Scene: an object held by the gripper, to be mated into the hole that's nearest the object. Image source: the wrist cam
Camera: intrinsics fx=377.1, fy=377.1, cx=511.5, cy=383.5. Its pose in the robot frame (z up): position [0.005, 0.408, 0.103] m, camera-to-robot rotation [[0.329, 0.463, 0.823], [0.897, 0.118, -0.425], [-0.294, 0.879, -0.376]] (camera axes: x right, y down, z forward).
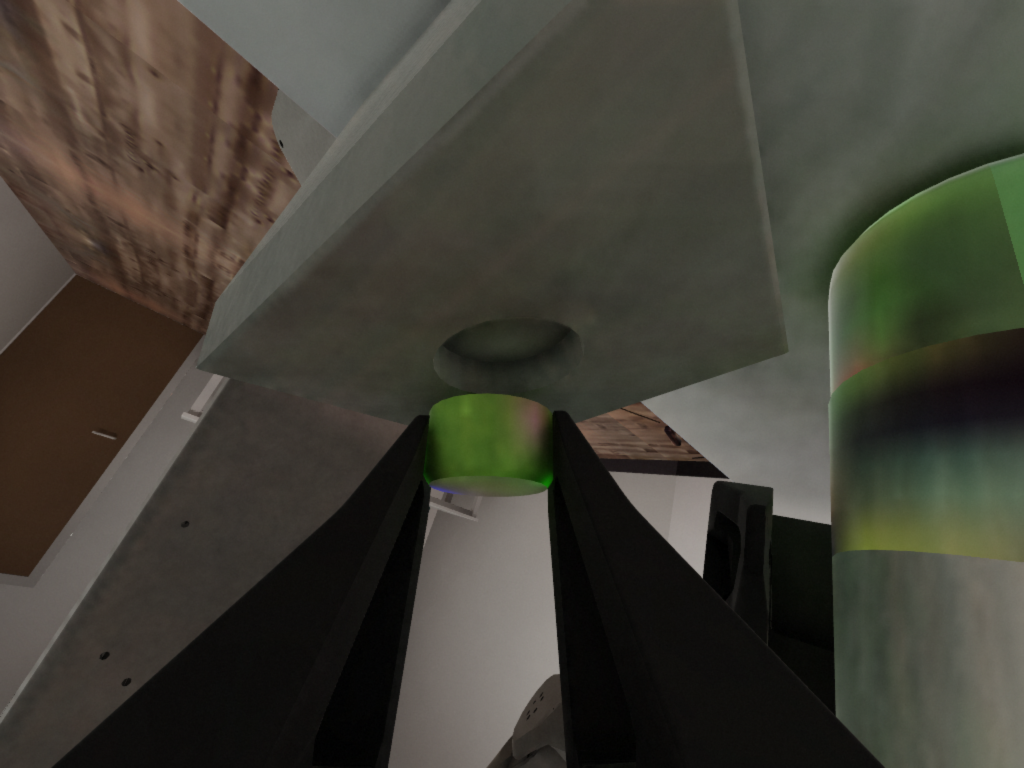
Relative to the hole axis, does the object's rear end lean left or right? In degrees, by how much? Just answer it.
left, 7°
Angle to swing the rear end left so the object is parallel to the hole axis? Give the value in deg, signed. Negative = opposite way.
-7
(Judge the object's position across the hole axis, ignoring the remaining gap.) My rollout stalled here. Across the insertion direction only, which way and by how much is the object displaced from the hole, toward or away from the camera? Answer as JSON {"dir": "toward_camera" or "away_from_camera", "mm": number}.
{"dir": "away_from_camera", "mm": 12}
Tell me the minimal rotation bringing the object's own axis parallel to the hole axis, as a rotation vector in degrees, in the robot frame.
[-7, 1, 0]
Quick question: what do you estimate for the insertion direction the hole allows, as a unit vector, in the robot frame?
[-0.08, -0.39, -0.92]
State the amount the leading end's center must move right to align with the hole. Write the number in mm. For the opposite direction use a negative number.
6
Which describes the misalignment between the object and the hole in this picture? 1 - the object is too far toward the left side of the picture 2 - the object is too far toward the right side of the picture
1
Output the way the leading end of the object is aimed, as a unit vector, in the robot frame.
[-0.06, -0.27, -0.96]
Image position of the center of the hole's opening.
(509, 362)
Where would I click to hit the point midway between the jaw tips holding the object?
(491, 428)
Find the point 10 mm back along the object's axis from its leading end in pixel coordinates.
(489, 457)
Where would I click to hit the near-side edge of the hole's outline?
(507, 317)
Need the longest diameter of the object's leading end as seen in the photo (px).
123 px
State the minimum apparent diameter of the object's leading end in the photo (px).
42 px
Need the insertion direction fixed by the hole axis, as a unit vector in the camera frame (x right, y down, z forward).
[-0.11, -0.89, 0.44]
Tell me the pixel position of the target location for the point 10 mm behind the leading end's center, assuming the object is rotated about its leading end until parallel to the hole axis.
(495, 457)
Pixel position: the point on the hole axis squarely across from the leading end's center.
(513, 395)
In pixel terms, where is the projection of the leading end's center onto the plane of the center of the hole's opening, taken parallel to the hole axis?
(489, 387)
